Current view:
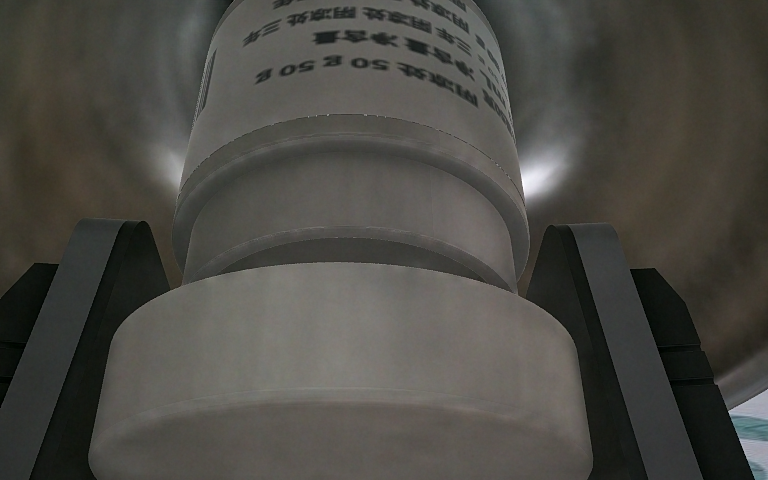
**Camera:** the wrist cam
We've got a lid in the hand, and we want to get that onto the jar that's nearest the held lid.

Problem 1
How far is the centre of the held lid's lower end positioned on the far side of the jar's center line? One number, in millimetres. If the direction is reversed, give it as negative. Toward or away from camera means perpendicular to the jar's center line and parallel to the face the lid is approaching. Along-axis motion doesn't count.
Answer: -6.1
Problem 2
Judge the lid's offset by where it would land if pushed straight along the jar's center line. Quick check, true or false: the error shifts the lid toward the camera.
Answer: True
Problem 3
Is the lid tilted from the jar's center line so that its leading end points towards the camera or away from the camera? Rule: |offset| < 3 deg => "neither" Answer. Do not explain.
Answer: towards
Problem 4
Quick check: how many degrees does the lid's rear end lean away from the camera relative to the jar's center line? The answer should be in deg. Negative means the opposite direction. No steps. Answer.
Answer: 6
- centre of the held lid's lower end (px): (346, 375)
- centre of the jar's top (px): (350, 333)
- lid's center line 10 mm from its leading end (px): (344, 464)
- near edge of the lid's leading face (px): (348, 260)
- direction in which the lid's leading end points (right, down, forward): [-0.01, -0.85, 0.53]
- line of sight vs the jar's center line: 59 deg
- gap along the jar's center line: 9.2 mm
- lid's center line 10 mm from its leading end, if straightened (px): (344, 461)
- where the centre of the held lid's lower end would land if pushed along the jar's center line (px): (348, 306)
